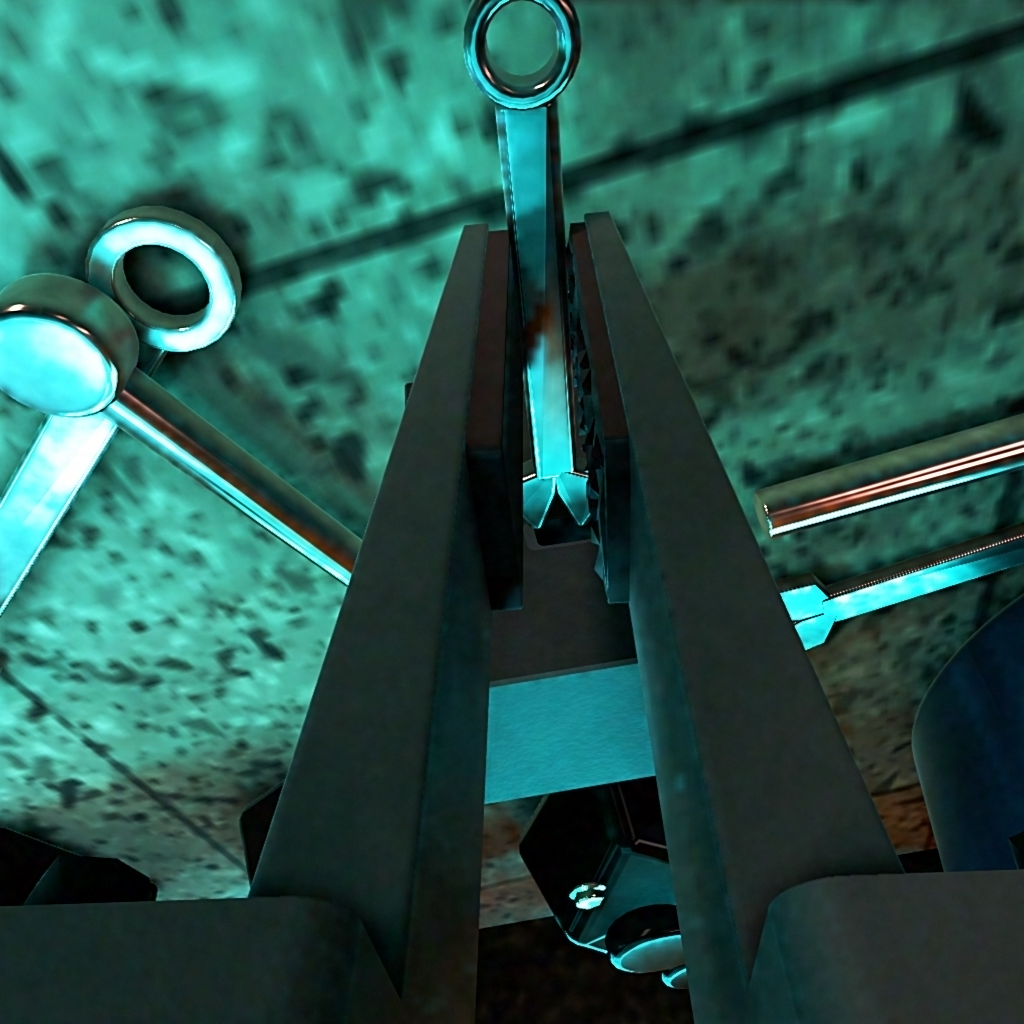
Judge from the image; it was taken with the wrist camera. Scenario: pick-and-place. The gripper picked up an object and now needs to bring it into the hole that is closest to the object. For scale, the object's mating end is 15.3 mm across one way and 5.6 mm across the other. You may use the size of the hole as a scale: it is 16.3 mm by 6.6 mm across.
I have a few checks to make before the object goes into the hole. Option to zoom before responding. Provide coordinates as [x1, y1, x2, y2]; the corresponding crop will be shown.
[370, 250, 770, 650]
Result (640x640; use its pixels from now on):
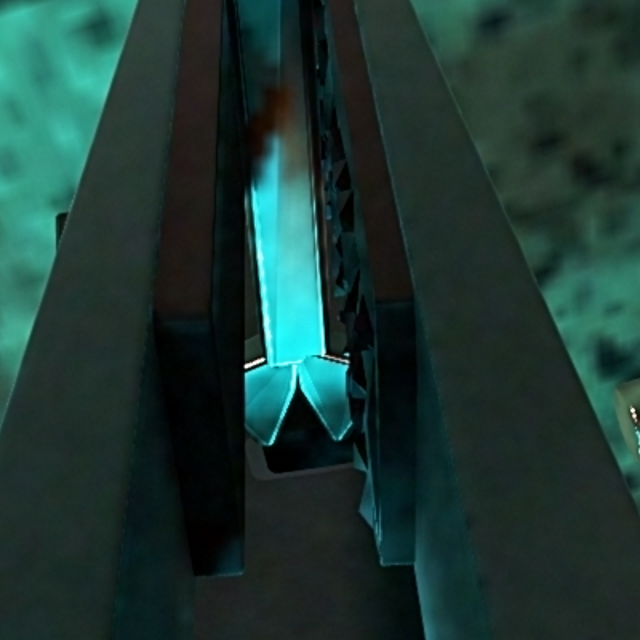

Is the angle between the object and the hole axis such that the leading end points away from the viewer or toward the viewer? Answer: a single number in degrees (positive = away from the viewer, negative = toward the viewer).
1

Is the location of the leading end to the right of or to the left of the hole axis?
Left

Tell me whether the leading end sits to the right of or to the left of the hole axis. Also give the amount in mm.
Left, 3.8 mm

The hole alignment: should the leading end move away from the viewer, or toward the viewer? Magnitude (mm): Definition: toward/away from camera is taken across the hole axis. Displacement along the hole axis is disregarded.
Toward, 1.6 mm

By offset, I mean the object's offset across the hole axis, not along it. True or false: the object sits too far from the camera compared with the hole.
True

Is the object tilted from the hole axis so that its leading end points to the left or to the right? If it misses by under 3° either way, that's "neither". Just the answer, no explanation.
neither

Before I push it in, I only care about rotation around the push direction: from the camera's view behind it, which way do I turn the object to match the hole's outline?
Counterclockwise

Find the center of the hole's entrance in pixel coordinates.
(337, 443)

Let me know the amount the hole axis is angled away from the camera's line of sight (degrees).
47°

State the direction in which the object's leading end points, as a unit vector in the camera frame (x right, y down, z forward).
[0.10, 0.74, 0.67]

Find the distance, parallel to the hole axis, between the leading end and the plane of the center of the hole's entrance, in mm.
0.6 mm

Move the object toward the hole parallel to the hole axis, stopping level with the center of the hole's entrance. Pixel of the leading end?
(302, 436)

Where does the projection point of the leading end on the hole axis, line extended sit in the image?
(336, 439)

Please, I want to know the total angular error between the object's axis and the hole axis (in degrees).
1°
